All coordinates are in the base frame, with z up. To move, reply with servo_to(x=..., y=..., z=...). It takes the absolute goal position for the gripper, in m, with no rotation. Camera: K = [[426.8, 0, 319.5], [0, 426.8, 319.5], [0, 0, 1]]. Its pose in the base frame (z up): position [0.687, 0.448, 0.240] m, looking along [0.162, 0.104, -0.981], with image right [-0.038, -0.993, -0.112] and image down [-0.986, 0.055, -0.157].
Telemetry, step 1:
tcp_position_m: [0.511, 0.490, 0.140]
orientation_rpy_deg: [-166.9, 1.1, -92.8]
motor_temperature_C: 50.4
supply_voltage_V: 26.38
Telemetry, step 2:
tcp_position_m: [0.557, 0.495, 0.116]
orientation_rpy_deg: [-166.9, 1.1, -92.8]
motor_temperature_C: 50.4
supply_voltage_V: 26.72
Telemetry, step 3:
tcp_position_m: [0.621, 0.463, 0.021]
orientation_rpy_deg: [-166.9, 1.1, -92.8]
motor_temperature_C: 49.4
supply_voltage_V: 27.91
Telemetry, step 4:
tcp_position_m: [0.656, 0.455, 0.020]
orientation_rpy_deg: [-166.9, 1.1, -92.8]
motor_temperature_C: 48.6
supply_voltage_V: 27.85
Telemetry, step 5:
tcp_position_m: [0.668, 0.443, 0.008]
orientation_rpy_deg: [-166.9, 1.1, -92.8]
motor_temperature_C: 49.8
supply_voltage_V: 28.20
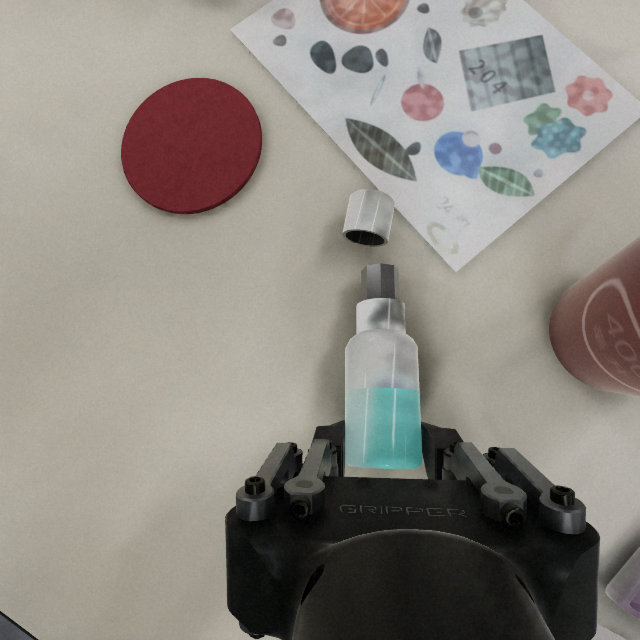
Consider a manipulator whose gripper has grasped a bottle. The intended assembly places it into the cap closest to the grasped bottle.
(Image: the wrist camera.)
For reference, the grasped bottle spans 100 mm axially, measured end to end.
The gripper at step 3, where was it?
[0.621, 0.463, 0.021]

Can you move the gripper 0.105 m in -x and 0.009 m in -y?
servo_to(x=0.563, y=0.434, z=0.008)
